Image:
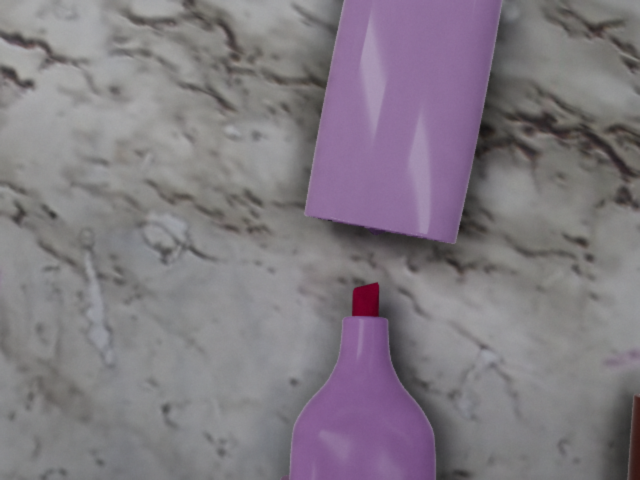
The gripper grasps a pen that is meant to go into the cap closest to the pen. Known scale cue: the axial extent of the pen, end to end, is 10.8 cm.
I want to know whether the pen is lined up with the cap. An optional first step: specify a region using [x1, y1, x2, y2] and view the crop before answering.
[190, 150, 510, 470]
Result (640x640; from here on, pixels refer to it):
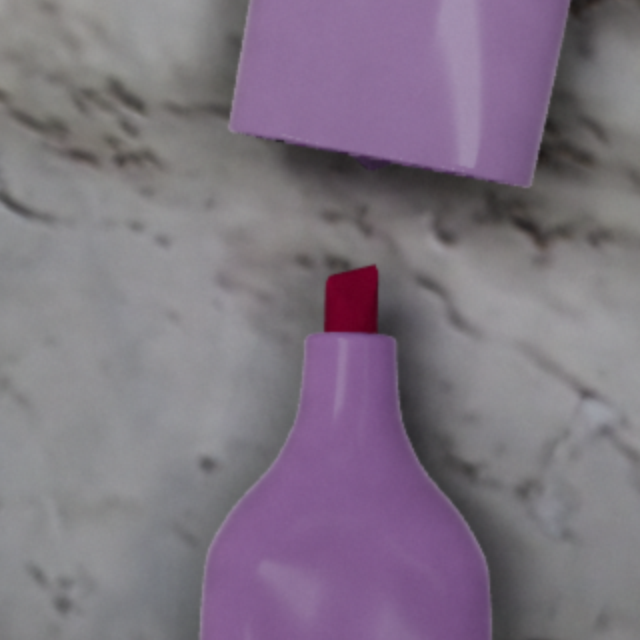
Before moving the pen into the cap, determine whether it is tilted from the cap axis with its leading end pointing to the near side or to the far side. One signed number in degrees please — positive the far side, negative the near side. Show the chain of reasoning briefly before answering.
If it were straight, the pen would be seen about 94° from end-on
It's seen about 82° from end-on
Its rear end leans 94 - 82 = 12° to the near side, so its leading end points to the far side
=> +12
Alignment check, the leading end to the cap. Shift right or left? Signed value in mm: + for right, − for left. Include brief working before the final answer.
Leading end at [352, 263], cap at [378, 159]
Gap along the axis ≈ 8.6 mm
Pushed straight in, it lands at [372, 158]
Its miss has a component of 6.1 px left
Scale that way ≈ 12.74 px/mm
Offset = 6.1 / 12.74 = 0.5 mm
=> +0.5
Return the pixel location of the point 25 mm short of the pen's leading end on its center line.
[345, 589]
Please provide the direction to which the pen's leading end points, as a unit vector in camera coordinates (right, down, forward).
[0.03, -0.98, 0.20]
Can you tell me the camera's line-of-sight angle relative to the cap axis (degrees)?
90 degrees
